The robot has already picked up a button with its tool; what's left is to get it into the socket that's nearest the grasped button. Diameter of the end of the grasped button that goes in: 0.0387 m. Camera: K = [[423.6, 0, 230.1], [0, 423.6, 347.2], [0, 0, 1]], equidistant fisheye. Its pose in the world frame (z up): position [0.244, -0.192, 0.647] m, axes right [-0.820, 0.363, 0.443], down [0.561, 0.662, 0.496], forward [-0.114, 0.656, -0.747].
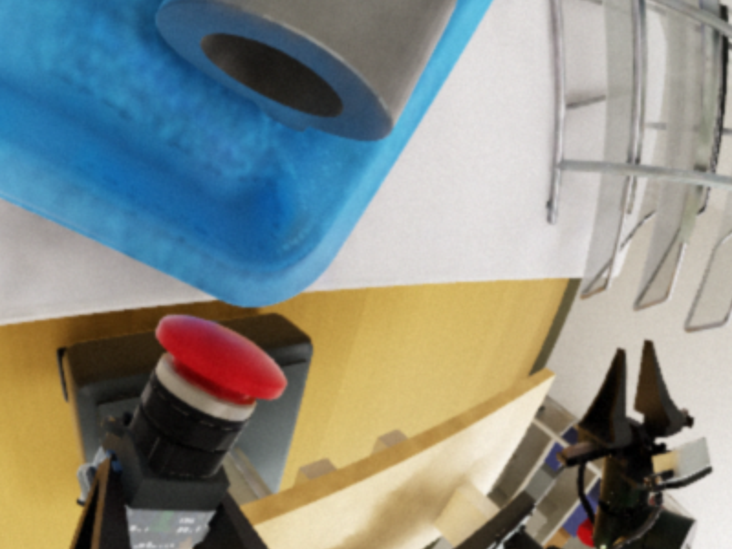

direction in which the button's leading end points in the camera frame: [0.46, -0.86, -0.21]

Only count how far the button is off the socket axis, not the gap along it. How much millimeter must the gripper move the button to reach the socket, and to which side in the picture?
23 mm to the left

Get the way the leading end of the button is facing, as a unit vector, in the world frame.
[-0.84, -0.54, -0.07]
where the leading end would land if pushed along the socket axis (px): [351, 116]

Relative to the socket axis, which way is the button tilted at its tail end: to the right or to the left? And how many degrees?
0°

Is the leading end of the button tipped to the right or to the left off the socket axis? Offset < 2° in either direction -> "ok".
ok
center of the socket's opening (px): [271, 77]

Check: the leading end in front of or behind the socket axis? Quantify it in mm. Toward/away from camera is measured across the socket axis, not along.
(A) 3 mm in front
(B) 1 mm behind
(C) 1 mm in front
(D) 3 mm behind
A

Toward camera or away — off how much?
3 mm toward the camera.

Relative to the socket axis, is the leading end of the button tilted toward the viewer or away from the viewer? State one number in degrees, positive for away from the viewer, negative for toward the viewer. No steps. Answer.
5

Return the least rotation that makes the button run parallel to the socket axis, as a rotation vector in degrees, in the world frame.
[-2, 3, 3]
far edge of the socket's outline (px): [267, 97]
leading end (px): [232, 335]

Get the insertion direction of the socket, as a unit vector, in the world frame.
[-0.81, -0.58, 0.00]
